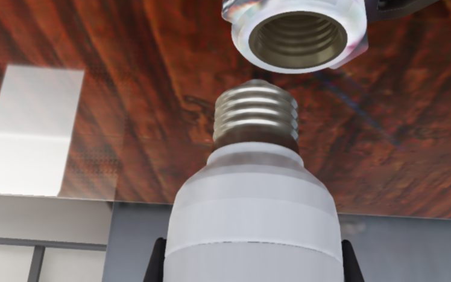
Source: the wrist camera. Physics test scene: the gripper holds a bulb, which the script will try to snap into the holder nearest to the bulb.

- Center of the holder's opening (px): (297,42)
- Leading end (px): (256,87)
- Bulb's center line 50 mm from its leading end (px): (253,238)
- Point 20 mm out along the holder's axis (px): (297,94)
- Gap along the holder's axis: 17.6 mm
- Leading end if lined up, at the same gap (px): (297,87)
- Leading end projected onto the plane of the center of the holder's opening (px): (258,42)

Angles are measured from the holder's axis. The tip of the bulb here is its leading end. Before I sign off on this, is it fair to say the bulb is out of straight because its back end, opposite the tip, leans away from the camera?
No

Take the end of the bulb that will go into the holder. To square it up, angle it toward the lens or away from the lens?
Toward the lens

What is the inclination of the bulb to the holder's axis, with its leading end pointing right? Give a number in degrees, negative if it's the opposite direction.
-0.5
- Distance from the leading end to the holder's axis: 13.1 mm
